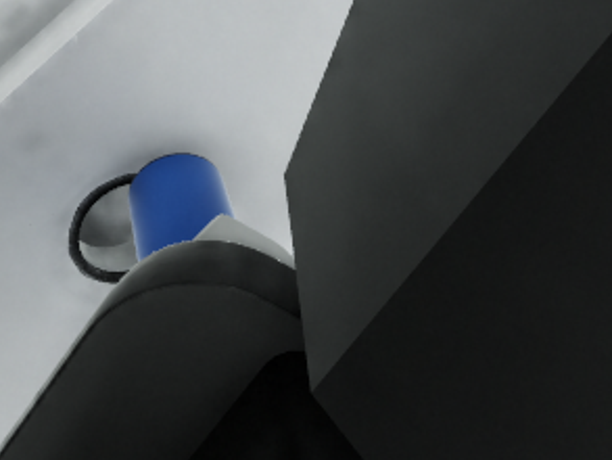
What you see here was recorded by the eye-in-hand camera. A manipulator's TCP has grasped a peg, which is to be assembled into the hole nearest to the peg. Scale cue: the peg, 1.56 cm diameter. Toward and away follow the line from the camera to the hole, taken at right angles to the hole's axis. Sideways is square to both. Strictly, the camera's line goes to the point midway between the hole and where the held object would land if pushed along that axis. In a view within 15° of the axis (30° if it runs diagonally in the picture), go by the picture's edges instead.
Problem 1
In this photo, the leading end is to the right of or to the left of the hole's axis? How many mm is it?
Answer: 9.5 mm right

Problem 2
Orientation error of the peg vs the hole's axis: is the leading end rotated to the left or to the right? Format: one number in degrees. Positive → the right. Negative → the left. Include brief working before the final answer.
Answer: Leading end at [175, 191]
10 mm back along its center line: [185, 232]
If it were straight, that would be at [199, 225]
The difference has a component of 15.4 px to the left
At about 6.7 px/mm, that's 15.4 / 6.7 = 2.3 mm
Its rear end leans asin(2.3 / 10) = 13° that way, so its leading end points to the right
So: 13

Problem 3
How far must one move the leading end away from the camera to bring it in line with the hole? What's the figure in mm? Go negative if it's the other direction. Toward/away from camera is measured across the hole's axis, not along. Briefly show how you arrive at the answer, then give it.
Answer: Leading end at [175, 191], hole at [129, 229]
Gap along the axis ≈ 2.4 mm
Pushed straight in, it lands at [170, 184]
Its miss has a component of 14.4 px nearer to the camera
Scale that way ≈ 4.9 px/mm
Offset = 14.4 / 4.9 = 2.9 mm
So: 2.9
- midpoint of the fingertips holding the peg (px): [207, 277]
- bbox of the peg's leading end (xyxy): [127, 151, 223, 230]
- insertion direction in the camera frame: [-0.40, -0.34, 0.85]
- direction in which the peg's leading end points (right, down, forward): [-0.19, -0.44, 0.88]
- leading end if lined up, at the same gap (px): [134, 237]
